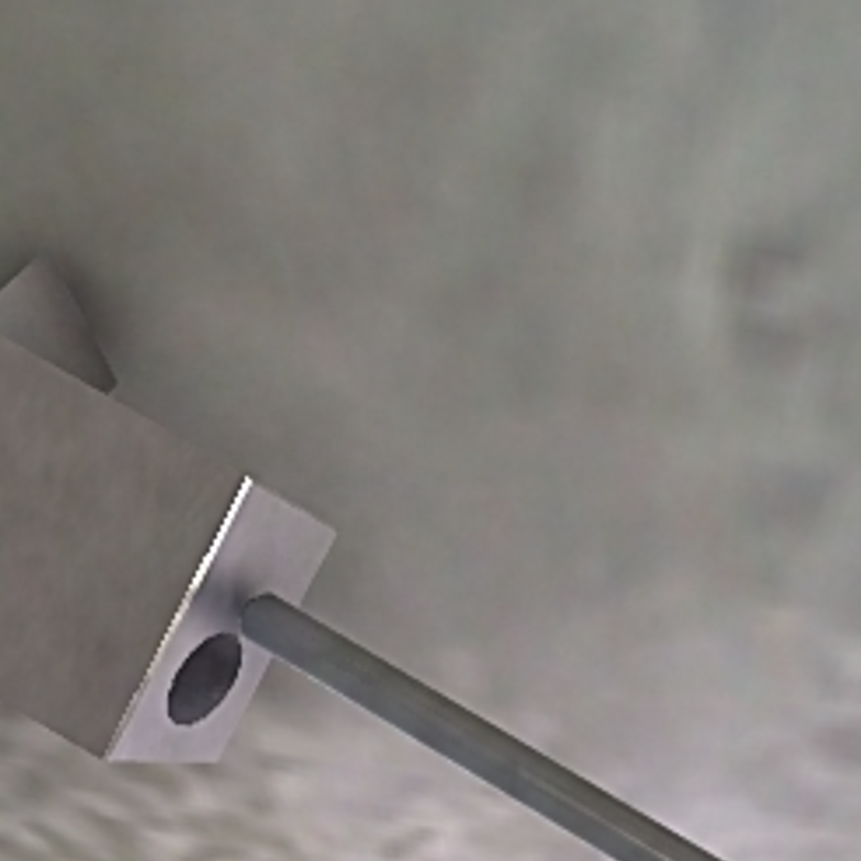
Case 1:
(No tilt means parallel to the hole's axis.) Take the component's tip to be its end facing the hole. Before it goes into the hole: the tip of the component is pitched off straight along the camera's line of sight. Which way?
Away from the lens
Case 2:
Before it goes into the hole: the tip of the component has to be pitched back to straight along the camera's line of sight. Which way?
Toward the lens
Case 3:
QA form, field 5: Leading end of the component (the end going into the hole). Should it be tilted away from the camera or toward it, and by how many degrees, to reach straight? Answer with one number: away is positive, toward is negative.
-5°
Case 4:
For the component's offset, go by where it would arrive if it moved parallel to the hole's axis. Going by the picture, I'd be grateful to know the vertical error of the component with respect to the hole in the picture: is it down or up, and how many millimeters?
Up, 9.2 mm
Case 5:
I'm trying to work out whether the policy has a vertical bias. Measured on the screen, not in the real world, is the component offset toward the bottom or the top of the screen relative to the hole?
Top
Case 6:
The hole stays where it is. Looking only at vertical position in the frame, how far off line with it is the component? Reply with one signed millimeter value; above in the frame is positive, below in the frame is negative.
+9.2 mm
